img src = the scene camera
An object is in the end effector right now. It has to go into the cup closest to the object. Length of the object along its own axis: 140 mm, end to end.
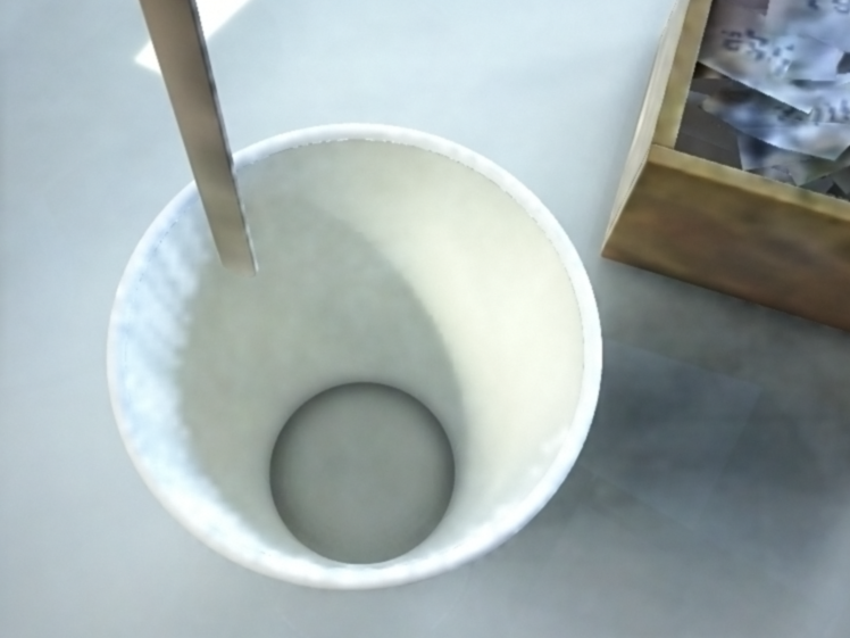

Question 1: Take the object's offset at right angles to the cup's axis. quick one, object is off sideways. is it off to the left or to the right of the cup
to the left
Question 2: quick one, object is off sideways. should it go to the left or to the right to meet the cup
to the right
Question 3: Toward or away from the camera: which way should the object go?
Toward the camera
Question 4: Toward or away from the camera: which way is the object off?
Away from the camera
